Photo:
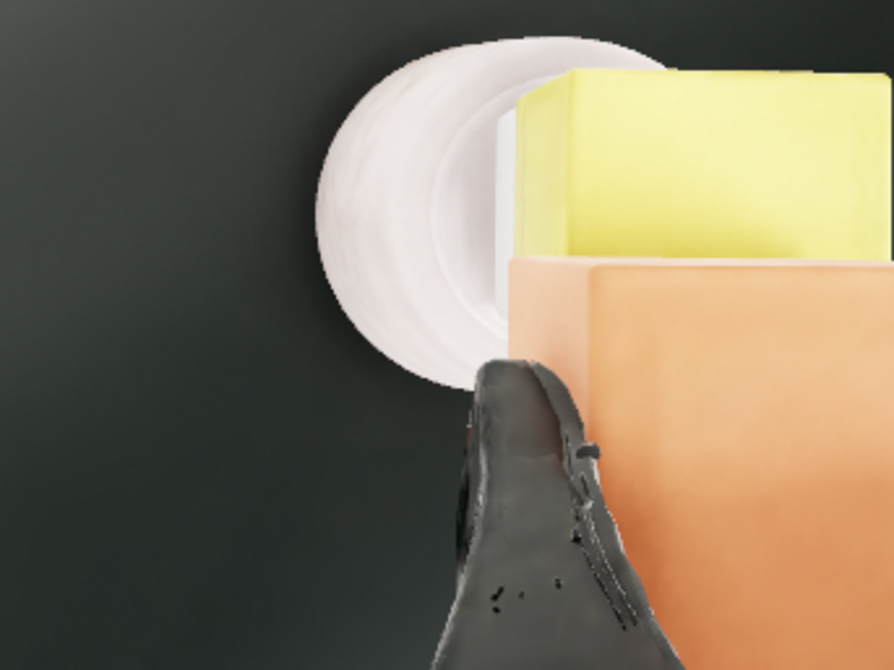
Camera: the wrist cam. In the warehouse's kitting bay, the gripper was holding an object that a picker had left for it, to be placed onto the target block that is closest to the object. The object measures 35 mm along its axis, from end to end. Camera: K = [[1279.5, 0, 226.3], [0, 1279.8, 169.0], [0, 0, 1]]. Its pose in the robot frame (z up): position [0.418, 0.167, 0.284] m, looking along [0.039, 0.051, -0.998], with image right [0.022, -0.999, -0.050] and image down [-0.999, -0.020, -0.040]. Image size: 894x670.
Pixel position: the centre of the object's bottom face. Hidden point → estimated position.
(674, 425)
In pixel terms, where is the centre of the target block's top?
(729, 230)
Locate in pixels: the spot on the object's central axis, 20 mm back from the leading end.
(745, 459)
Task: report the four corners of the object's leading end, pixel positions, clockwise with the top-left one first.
(505, 256), (842, 259), (847, 599), (506, 592)
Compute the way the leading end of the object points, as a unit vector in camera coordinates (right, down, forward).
[0.04, 0.05, 1.00]
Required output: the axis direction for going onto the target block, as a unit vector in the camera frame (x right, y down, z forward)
[0.05, 0.04, 1.00]
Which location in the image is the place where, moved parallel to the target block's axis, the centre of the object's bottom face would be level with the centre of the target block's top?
(665, 420)
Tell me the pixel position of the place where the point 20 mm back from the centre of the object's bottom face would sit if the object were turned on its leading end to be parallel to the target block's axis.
(742, 461)
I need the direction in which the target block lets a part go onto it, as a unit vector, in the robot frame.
[0.00, 0.00, -1.00]
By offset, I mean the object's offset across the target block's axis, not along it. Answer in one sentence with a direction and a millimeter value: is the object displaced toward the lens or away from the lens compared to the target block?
It is displaced 2 mm toward the lens.
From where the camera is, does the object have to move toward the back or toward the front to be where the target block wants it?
back
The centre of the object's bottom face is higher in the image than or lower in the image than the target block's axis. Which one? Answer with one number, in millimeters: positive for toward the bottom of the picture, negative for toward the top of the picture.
21
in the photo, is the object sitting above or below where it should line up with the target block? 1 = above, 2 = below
2
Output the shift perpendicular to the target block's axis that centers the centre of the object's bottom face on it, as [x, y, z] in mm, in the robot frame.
[20.4, -6.6, 0.0]
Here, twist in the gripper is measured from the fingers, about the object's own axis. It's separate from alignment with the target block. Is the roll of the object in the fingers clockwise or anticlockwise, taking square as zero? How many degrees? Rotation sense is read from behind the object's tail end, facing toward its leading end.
1° anticlockwise
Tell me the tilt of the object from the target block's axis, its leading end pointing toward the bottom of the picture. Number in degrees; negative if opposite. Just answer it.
1
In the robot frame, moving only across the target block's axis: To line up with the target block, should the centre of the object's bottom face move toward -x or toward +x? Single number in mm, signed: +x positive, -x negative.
20
